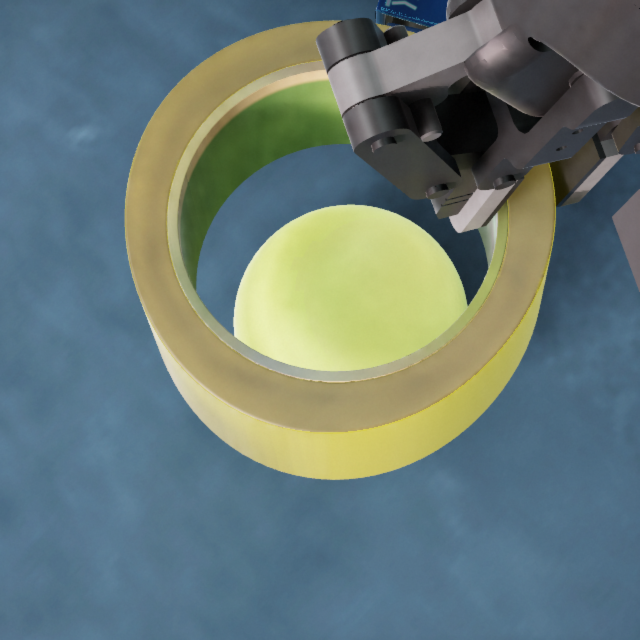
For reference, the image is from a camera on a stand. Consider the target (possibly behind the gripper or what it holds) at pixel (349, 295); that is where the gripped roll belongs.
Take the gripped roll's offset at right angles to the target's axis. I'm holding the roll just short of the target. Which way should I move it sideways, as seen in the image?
Right.
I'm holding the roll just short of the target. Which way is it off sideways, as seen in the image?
Left.
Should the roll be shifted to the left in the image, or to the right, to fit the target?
It should be shifted to the right.
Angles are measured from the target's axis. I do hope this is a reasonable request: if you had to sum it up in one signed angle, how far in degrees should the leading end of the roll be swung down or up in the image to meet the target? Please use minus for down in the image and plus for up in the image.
+4°
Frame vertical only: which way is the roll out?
Toward the top
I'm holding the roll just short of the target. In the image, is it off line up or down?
up
